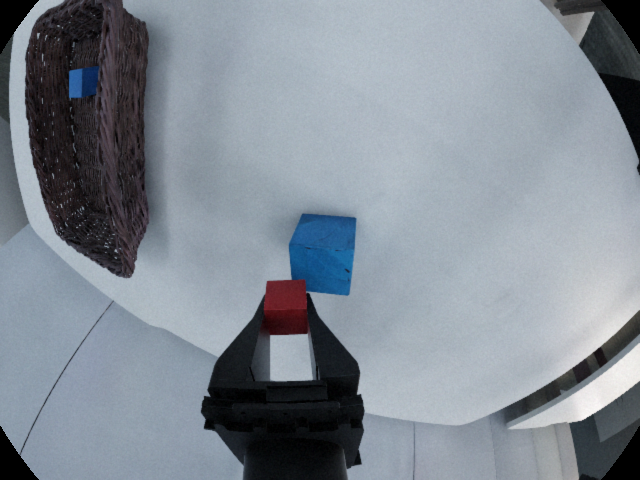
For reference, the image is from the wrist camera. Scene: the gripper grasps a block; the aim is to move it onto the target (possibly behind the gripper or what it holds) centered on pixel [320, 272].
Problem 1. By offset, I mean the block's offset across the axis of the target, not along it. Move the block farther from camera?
No

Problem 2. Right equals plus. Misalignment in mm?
-20.2 mm

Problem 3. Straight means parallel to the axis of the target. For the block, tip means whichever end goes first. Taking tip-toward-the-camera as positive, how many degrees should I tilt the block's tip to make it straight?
3.7 degrees

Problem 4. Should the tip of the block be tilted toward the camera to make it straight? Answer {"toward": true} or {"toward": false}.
{"toward": true}

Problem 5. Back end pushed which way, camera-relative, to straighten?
Away from the camera.

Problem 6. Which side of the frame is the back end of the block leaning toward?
Right
